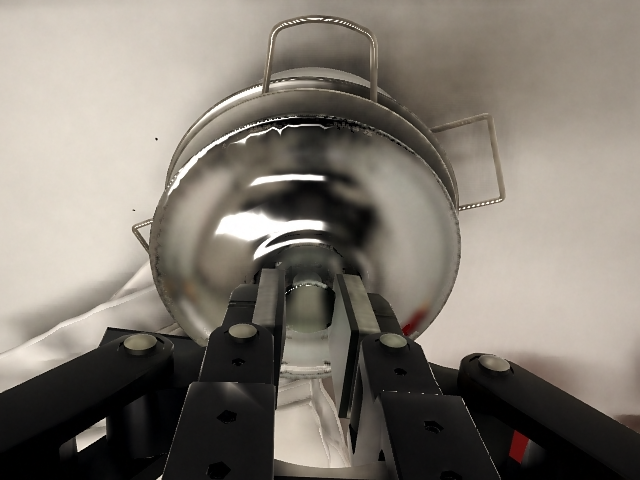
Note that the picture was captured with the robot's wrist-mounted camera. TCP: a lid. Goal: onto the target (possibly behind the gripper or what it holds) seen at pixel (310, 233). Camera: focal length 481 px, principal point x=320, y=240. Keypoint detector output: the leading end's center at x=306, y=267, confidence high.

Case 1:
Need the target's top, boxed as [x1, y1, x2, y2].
[165, 89, 457, 333]
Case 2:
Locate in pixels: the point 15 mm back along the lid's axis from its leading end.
x=307, y=295
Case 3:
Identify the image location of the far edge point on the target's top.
x=301, y=333
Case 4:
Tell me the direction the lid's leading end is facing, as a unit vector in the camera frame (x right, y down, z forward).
[-0.04, -0.50, 0.86]
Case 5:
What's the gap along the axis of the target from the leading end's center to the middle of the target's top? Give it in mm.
16.4 mm
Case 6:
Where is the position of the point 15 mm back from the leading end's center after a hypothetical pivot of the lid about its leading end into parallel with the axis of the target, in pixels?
x=304, y=300
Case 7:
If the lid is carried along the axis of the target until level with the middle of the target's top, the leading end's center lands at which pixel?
x=309, y=236
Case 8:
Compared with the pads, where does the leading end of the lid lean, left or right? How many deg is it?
0°
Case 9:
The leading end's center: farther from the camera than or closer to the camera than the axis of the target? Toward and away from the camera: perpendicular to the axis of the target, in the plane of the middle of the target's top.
Farther
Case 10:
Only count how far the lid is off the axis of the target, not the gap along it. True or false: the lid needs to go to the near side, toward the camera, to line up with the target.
True
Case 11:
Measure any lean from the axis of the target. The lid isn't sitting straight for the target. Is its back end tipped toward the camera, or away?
Toward
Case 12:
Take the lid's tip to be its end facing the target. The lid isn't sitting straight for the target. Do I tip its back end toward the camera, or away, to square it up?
Away
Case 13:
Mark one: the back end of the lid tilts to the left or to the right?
right
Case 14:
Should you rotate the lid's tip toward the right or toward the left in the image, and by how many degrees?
Toward the right, 3°
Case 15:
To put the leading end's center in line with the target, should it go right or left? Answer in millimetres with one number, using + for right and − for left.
0.1
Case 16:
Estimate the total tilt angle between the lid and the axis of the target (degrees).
7
